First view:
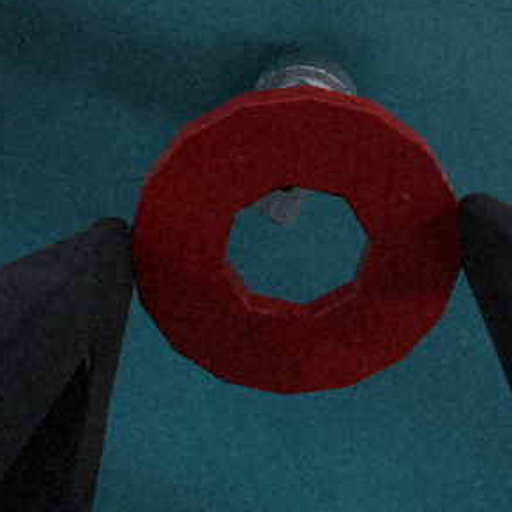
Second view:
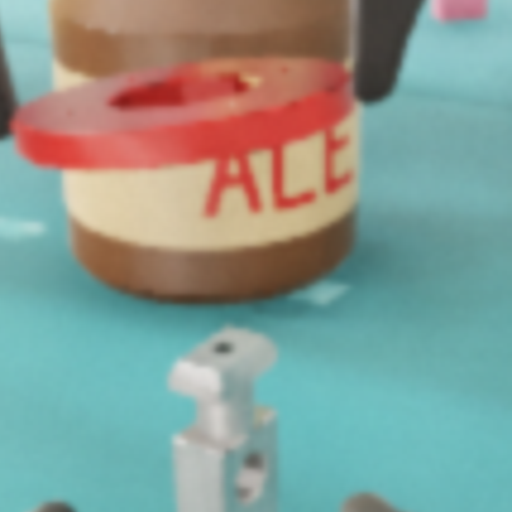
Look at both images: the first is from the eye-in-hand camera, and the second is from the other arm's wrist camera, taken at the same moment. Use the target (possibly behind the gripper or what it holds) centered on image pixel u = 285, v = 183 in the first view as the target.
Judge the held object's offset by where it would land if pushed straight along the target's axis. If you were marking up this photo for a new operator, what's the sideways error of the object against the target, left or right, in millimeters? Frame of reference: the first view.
Right, 3.0 mm

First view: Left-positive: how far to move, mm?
3.0 mm

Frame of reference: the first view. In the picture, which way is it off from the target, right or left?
right

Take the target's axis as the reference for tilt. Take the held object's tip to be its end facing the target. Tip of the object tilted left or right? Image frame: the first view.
Left

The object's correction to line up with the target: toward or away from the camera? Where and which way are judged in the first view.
Away

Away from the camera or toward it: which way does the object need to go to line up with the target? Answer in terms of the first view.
away

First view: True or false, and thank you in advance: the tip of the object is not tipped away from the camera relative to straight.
True

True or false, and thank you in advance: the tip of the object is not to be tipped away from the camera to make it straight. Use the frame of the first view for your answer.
False

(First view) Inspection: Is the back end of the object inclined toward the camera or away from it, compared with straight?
The back end is inclined 5° away from the camera.
